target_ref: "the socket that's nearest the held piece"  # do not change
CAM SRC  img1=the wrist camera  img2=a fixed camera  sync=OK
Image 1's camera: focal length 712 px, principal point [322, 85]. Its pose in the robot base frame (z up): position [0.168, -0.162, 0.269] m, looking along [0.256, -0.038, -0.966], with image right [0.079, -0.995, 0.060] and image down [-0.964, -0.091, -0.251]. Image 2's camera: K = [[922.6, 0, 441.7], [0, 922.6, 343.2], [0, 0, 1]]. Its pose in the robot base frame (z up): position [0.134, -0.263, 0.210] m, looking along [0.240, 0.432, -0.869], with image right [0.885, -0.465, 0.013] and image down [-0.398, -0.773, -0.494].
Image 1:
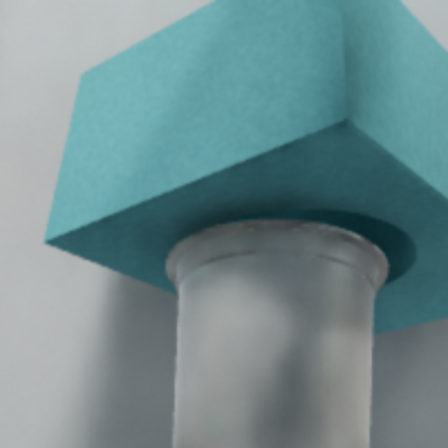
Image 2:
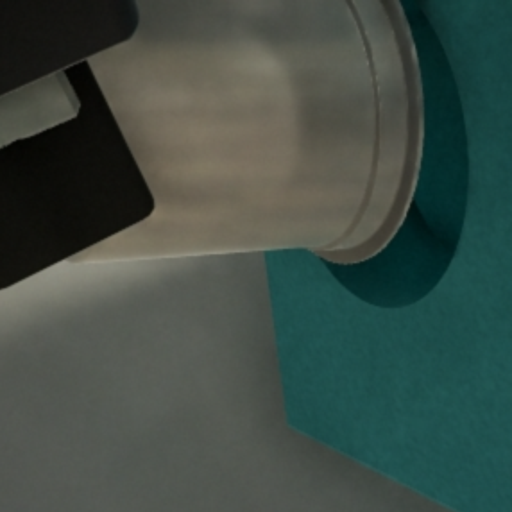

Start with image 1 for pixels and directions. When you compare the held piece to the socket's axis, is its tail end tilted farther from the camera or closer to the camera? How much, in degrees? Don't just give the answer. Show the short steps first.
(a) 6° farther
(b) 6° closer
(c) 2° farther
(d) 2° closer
If it were straight, the held piece would be seen about 68° from end-on
It's seen about 66° from end-on
Its tail end leans 68 - 66 = 2° closer to the camera, so its leading end points farther from the camera
So: d

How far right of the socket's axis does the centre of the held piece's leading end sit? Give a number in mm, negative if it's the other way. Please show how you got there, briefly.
Leading end at [277, 270], socket at [303, 260]
Gap along the axis ≈ 4.1 mm
Pushed straight in, it lands at [278, 253]
Its miss has a component of 25.3 px left
Scale that way ≈ 4.26 px/mm
Offset = 25.3 / 4.26 = 5.9 mm
So: -5.9

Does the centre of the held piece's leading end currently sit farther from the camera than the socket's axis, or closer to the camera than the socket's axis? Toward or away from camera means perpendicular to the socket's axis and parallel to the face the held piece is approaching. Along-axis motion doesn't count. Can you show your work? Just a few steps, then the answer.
Image 1: leading end at [277, 270], socket at [303, 260]
Image 2: leading end at [327, 106], socket at [361, 146]
Let g be the gap along the axis, d the offset away from image 1's camera, and s the offset to the right in image 1
s ≈ -5.9 mm
In image 1 it looks 2.2 mm out along the axis: 0.92 g + 0.39 d + 0.01 s = 2.2
In image 2 it looks -6.8 mm across the axis (down is positive): 0.73 d + 0.68 s = -6.8
Solving: g = 4.1 mm, d = -3.8 mm
So: closer

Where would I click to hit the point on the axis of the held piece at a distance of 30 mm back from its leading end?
[273, 410]

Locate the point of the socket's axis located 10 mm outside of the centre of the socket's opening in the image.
[303, 301]

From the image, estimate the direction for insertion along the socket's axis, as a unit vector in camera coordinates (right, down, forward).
[-0.02, -0.80, 0.59]

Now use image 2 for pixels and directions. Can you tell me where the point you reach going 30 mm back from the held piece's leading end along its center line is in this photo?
[145, 117]

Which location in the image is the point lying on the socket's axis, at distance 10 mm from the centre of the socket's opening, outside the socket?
[308, 153]

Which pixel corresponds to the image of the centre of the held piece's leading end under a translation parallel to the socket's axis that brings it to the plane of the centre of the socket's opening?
[349, 104]

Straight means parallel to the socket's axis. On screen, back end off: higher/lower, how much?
Higher, 2°

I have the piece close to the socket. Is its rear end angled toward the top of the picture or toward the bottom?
Top
